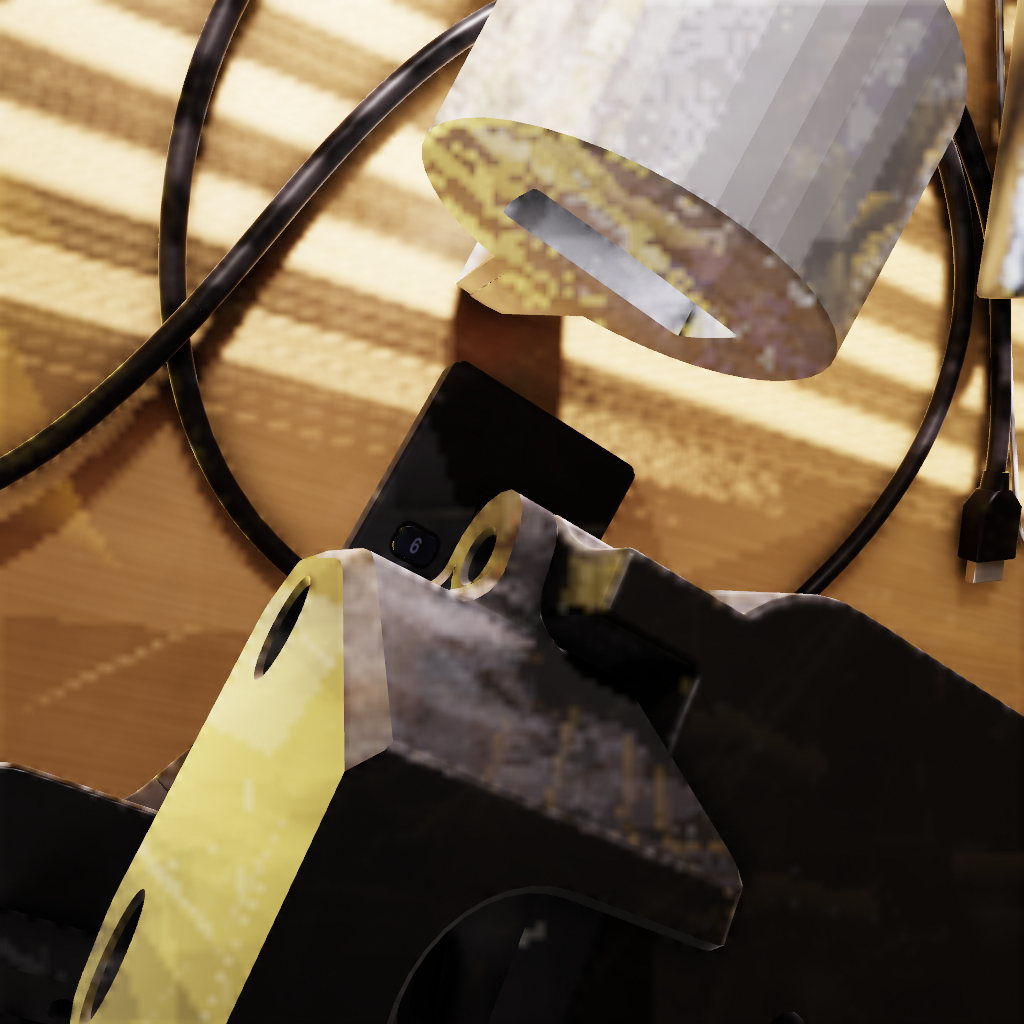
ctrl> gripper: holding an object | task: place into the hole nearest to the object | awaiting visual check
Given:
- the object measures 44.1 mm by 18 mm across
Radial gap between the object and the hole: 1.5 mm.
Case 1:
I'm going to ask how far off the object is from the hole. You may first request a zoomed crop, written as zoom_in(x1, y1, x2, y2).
zoom_in(440, 90, 900, 550)
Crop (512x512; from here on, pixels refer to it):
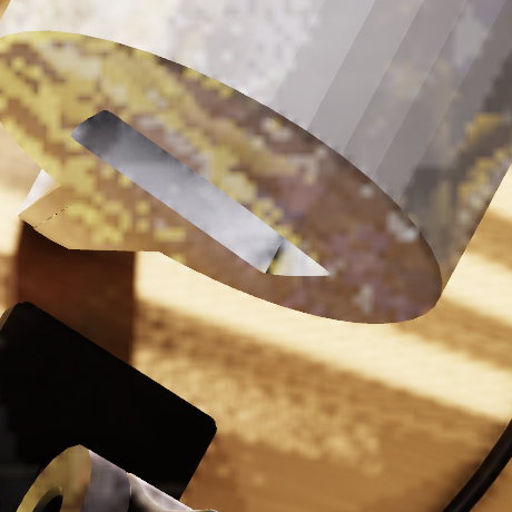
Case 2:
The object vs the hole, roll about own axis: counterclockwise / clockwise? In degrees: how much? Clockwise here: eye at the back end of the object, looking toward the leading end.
5.8° counterclockwise
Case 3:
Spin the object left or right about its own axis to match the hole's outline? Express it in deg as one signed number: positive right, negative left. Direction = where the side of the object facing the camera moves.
+5.8
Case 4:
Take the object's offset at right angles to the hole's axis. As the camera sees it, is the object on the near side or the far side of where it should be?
the far side
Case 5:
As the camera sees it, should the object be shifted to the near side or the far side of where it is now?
the near side
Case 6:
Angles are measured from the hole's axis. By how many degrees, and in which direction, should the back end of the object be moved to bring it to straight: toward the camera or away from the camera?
4.2°, away from the camera
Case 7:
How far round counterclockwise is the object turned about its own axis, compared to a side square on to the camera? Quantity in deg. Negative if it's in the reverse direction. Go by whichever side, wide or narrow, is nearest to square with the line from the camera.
-15.4
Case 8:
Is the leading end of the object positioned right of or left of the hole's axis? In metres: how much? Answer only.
0.0003 m left
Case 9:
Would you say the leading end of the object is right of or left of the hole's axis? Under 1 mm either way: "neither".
neither
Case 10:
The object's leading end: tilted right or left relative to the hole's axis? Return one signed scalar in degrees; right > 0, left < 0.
+1.1
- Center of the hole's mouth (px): [198, 203]
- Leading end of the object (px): [111, 363]
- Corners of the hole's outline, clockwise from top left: [62, 131], [108, 107], [336, 275], [268, 277]
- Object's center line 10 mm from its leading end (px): [85, 409]
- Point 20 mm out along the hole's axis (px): [142, 309]
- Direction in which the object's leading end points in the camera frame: [0.48, -0.87, 0.07]
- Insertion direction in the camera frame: [0.47, -0.88, -0.01]
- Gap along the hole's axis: 0.0283 m
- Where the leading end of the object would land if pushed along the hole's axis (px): [183, 228]
